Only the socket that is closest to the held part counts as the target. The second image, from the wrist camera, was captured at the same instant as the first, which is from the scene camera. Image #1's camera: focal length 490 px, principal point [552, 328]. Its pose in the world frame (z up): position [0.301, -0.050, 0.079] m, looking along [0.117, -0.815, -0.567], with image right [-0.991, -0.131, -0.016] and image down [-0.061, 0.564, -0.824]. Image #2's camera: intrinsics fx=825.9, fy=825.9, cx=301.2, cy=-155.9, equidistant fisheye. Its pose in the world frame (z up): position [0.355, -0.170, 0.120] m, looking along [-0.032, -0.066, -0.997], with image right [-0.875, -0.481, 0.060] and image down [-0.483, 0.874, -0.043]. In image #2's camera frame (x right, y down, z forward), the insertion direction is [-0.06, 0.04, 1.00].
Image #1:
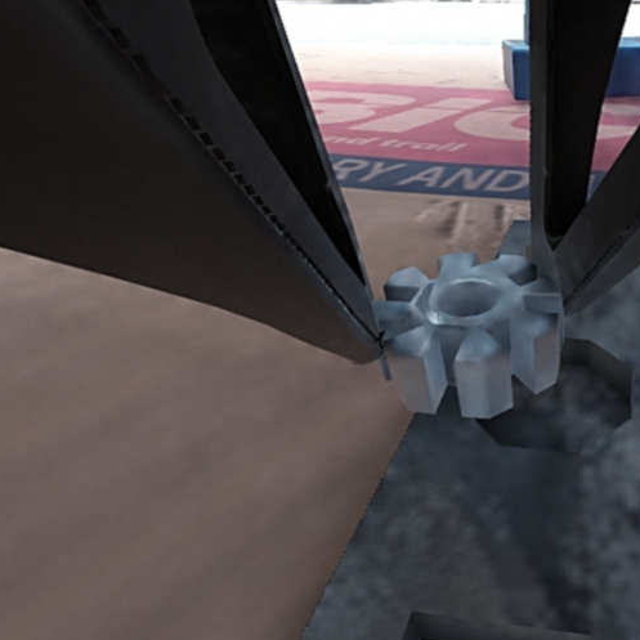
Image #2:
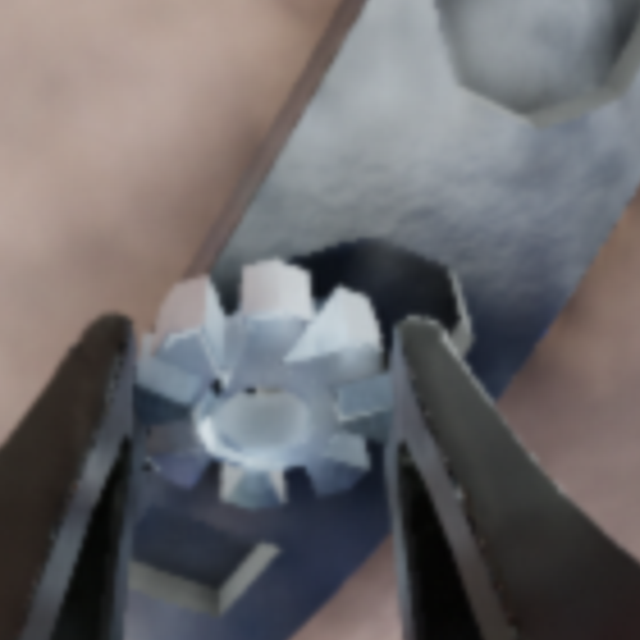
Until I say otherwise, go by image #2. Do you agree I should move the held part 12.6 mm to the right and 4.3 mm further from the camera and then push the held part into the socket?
Not yet. Tilt the held part's back end 3 degrees nearer to the camera, pivoting on its leading end. Then make that move, and guide it straight in.
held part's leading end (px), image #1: [474, 353]
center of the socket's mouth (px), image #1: [550, 385]
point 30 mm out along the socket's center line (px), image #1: [546, 240]
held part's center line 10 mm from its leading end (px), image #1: [468, 307]
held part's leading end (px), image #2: [263, 363]
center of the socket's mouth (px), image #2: [356, 341]
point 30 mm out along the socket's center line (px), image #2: [388, 474]
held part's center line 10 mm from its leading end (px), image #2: [264, 410]
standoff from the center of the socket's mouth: 9.5 mm
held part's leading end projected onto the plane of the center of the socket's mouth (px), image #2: [261, 327]
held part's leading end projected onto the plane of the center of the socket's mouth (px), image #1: [480, 393]
